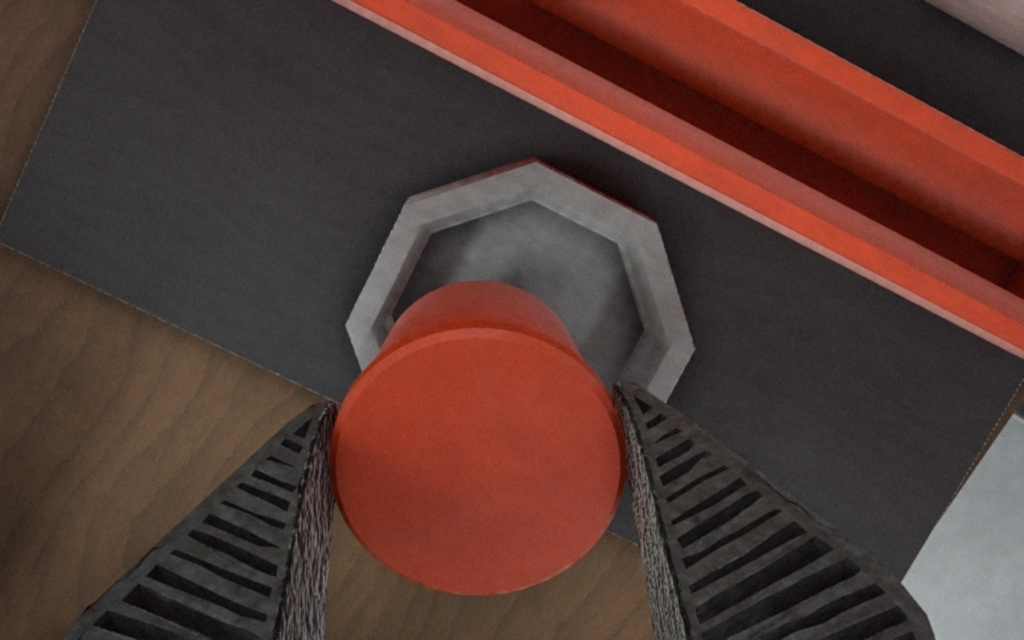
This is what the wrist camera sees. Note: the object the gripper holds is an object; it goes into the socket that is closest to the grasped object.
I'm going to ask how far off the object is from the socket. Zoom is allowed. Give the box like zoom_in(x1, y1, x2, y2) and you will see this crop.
zoom_in(170, 60, 750, 640)
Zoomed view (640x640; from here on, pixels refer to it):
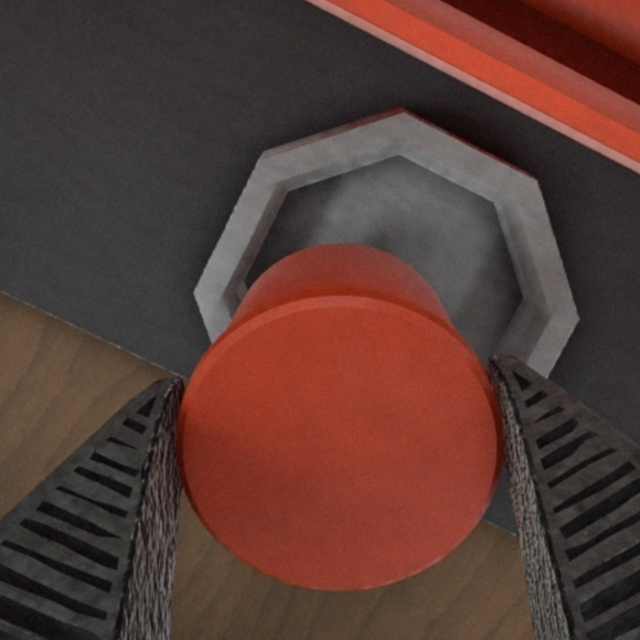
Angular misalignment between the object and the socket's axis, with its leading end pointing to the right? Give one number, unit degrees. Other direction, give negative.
1
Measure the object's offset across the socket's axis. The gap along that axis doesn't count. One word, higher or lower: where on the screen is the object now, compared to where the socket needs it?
lower
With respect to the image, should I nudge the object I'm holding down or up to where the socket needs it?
up
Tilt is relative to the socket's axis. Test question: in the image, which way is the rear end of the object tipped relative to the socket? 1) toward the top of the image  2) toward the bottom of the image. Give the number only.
2
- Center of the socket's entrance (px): [386, 305]
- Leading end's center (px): [341, 346]
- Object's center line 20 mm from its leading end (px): [340, 404]
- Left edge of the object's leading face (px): [231, 347]
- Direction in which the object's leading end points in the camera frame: [-0.02, -0.34, 0.94]
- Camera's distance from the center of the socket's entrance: 18.8 cm
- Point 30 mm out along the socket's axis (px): [396, 354]
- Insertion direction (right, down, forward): [-0.03, -0.19, 0.98]
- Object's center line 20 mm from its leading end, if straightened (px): [342, 383]
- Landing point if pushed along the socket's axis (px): [341, 337]
